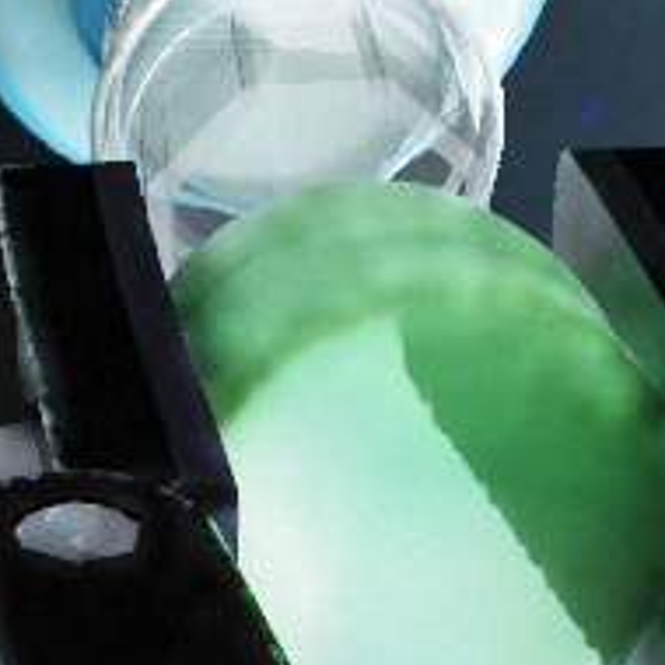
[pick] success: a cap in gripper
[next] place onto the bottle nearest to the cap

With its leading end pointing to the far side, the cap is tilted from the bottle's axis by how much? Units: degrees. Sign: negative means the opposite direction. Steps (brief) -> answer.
Leading end at (354, 406)
10 mm back along its center line: (393, 473)
If it were straight, that would be at (373, 492)
The difference has a component of 12.8 px to the near side
At about 17.92 px/mm, that's 12.8 / 17.92 = 0.7 mm
Its rear end leans asin(0.7 / 10) = 4° that way, so its leading end points to the far side
Answer: 4

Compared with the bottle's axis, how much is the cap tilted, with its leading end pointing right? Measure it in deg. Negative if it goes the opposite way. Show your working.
Leading end at (354, 406)
10 mm back along its center line: (393, 473)
If it were straight, that would be at (373, 492)
The difference has a component of 23.4 px right
At about 20.4 px/mm, that's 23.4 / 20.4 = 1.1 mm
Its rear end leans asin(1.1 / 10) = 6° that way, so its leading end points left
Answer: -6

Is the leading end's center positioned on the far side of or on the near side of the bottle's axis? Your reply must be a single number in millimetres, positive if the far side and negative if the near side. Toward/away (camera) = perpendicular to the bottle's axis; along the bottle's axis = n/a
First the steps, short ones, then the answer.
Leading end at (354, 406), bottle at (319, 241)
Gap along the axis ≈ 18.1 mm
Pushed straight on, it lands at (325, 272)
Its miss has a component of 32.5 px to the far side
Scale that way ≈ 15.98 px/mm
Offset = 32.5 / 15.98 = 2.0 mm
Answer: 2.0
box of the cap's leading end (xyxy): [118, 179, 591, 623]
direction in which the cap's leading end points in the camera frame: [-0.03, -0.33, 0.94]
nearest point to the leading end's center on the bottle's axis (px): (347, 372)
